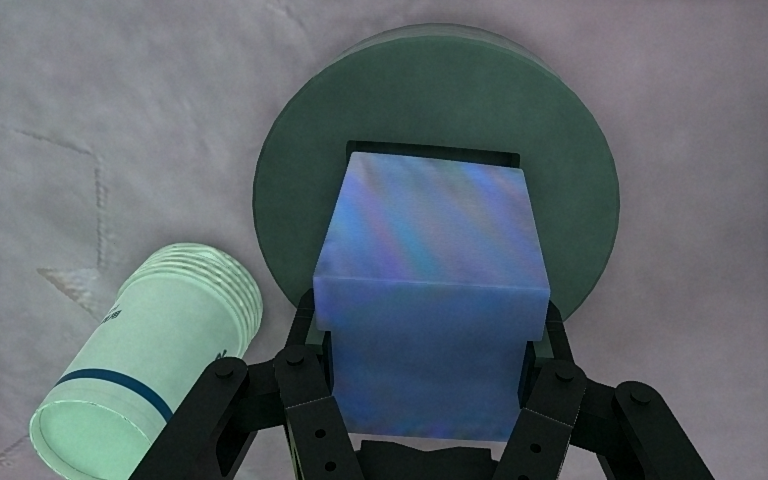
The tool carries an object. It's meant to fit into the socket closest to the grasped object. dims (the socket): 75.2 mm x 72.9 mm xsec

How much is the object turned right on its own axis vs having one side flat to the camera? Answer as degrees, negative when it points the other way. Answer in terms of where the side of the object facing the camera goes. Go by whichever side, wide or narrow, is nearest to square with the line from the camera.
5.1

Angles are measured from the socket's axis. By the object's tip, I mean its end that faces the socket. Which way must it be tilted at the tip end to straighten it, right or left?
right

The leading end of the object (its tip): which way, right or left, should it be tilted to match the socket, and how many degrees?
Right, 1.6°

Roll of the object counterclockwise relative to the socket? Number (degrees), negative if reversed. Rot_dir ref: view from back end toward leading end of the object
-2.2

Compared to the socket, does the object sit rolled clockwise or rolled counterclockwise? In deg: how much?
Clockwise, 2.2 degrees

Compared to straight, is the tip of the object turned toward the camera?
Yes

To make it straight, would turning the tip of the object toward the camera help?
No

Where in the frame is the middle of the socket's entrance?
x=429, y=227

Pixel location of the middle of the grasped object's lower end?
x=430, y=234

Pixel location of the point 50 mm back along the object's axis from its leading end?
x=430, y=311

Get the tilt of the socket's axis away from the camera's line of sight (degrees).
26.5 degrees

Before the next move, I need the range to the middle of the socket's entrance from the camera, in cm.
23.9 cm

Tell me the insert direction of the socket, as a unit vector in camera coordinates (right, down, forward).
[0.10, -0.46, 0.88]

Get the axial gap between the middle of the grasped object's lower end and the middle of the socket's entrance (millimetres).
6 mm

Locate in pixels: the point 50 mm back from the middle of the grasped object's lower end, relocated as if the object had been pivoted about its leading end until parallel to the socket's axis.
x=426, y=300

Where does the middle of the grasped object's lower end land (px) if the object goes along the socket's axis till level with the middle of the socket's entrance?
x=431, y=228

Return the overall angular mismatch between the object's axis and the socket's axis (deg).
5.2 degrees
